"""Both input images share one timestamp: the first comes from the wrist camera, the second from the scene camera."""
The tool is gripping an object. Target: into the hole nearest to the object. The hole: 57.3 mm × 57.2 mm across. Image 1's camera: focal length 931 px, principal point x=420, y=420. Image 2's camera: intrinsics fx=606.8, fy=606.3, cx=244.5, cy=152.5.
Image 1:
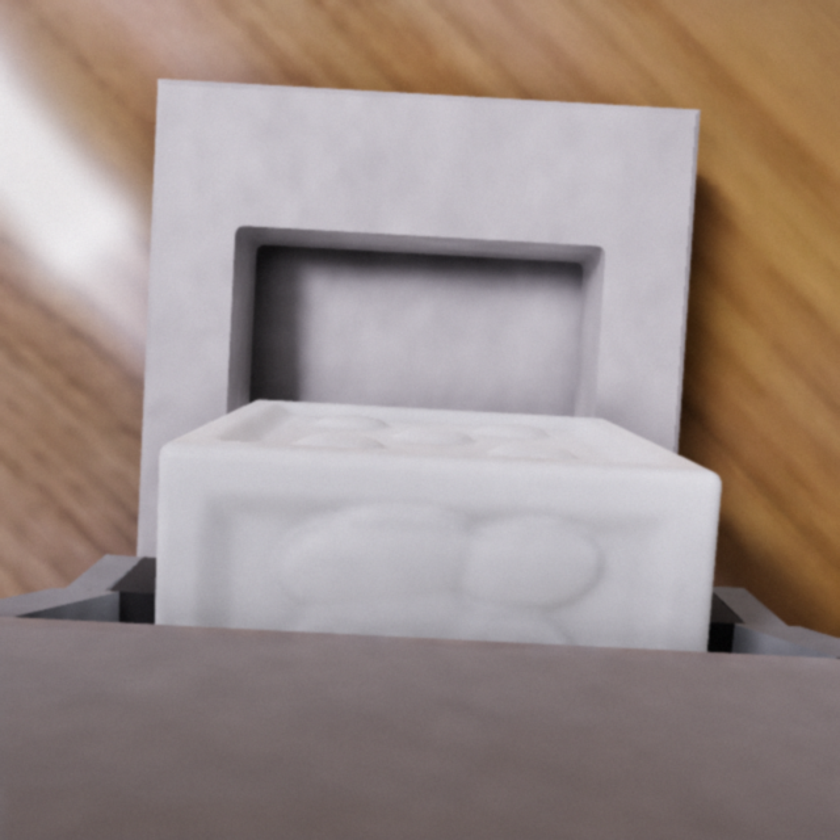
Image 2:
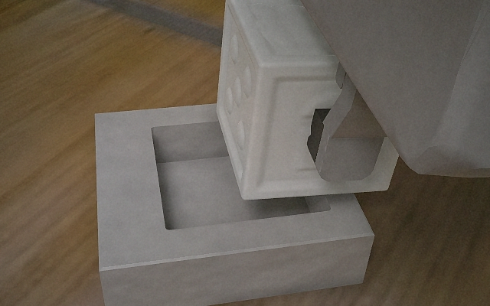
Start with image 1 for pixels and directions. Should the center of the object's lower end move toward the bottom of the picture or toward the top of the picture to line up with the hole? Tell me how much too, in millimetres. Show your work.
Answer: Leading end at x=420, y=582, hole at x=410, y=421
Gap along the axis ≈ 2.4 mm
Pushed straight in, it lands at x=420, y=578
Its miss has a component of 157.6 px toward the bottom of the picture
Scale that way ≈ 6.4 px/mm
Offset = 157.6 / 6.4 = 24.6 mm
Answer: 24.6 mm up
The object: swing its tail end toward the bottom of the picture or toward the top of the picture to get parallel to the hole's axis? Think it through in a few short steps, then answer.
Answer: Leading end at x=420, y=582
20 mm back along its center line: x=422, y=623
If it were straight, that would be at x=421, y=614
The difference has a component of 9.5 px toward the bottom of the picture
At about 7.5 px/mm, that's 9.5 / 7.5 = 1.3 mm
Its tail end leans asin(1.3 / 20) = 4° that way, so its leading end points toward the top of the picture
Answer: up
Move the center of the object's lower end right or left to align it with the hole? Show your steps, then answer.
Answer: Leading end at x=420, y=582, hole at x=410, y=421
Gap along the axis ≈ 2.4 mm
Pushed straight in, it lands at x=420, y=578
Its miss has a component of 10.2 px right
Scale that way ≈ 6.42 px/mm
Offset = 10.2 / 6.42 = 1.6 mm
Answer: left
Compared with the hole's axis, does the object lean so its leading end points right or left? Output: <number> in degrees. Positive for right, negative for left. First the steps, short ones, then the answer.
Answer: Leading end at x=420, y=582
20 mm back along its center line: x=422, y=623
If it were straight, that would be at x=421, y=614
The difference has a component of 1.1 px right
At about 7.56 px/mm, that's 1.1 / 7.56 = 0.1 mm
Its tail end leans asin(0.1 / 20) = 0° that way
Answer: 0
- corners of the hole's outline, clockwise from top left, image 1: x=235, y=225, x=605, y=246, x=582, y=614, x=217, y=594
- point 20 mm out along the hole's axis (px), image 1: x=409, y=427
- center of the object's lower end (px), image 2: x=296, y=149
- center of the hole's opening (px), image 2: x=234, y=165
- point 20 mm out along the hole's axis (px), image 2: x=236, y=122
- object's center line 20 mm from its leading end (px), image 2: x=305, y=105
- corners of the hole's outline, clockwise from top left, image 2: x=150, y=127, x=289, y=114, x=331, y=210, x=165, y=230
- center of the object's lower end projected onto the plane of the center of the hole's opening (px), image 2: x=296, y=154
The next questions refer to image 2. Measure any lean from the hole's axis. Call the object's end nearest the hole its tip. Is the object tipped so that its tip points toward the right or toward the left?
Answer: Its tip points toward the left.
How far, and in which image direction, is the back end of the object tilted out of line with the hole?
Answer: 3° to the right
